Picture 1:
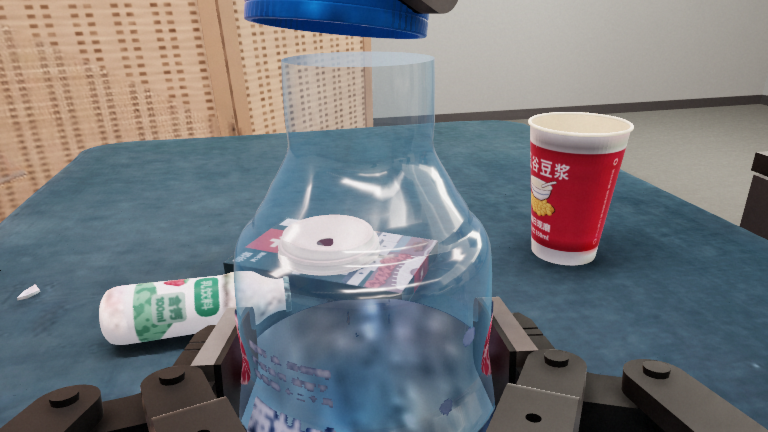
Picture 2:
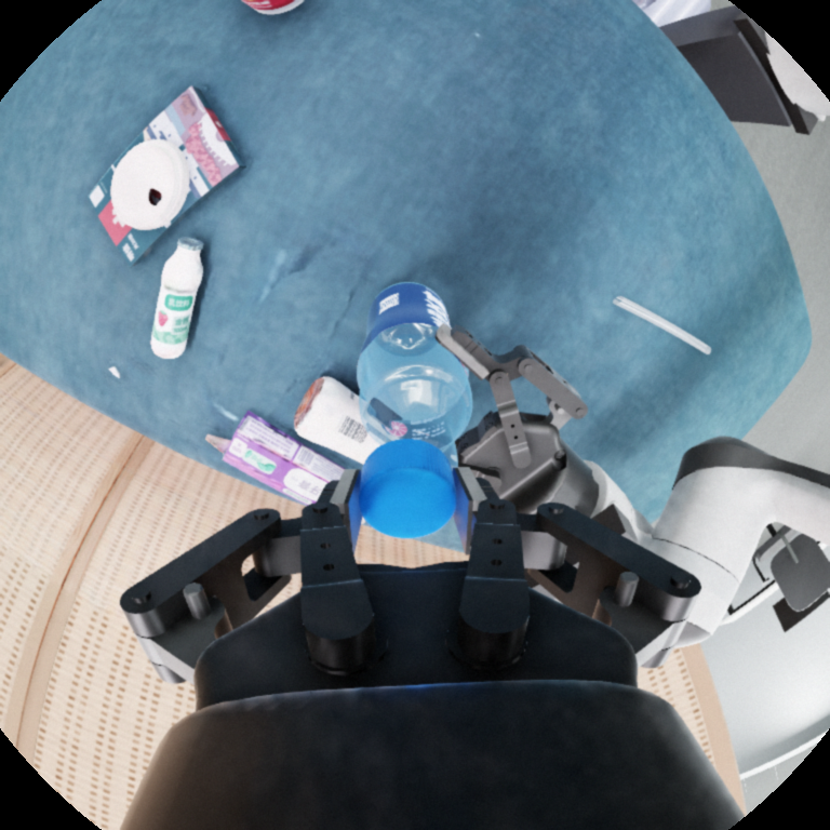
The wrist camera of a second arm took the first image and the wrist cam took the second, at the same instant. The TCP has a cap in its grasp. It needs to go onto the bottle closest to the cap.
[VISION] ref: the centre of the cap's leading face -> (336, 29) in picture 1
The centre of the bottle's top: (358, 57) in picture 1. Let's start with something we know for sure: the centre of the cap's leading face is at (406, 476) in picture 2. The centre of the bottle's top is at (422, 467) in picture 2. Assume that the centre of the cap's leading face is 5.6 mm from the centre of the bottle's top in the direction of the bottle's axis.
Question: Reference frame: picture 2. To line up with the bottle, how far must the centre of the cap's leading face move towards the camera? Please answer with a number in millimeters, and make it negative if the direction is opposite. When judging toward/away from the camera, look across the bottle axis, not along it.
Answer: -1
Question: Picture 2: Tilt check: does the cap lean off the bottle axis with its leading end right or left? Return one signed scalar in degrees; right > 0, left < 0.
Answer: +1
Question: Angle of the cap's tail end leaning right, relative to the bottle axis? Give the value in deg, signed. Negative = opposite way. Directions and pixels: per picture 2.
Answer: -1
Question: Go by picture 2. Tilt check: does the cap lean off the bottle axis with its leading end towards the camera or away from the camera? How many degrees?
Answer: away, 9°
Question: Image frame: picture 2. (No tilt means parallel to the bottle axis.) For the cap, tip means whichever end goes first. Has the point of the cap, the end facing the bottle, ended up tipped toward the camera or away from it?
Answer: Away from it
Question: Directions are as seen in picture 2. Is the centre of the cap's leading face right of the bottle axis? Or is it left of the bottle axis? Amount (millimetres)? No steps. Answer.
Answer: left, 7 mm
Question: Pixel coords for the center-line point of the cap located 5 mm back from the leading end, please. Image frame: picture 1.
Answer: (338, 5)
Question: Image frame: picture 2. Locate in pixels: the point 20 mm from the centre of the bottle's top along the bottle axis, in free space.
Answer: (425, 501)
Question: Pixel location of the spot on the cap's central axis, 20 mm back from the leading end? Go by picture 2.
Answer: (407, 506)
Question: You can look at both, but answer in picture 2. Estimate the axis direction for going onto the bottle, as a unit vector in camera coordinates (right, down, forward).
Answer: [-0.06, -0.60, 0.80]
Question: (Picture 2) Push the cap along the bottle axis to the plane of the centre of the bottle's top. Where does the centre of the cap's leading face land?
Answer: (406, 467)
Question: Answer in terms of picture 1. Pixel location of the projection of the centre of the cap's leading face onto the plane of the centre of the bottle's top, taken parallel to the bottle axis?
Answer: (338, 55)
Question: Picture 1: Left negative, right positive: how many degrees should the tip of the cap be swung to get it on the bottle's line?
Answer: 6°
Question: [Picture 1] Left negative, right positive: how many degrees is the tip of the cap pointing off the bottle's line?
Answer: -6°
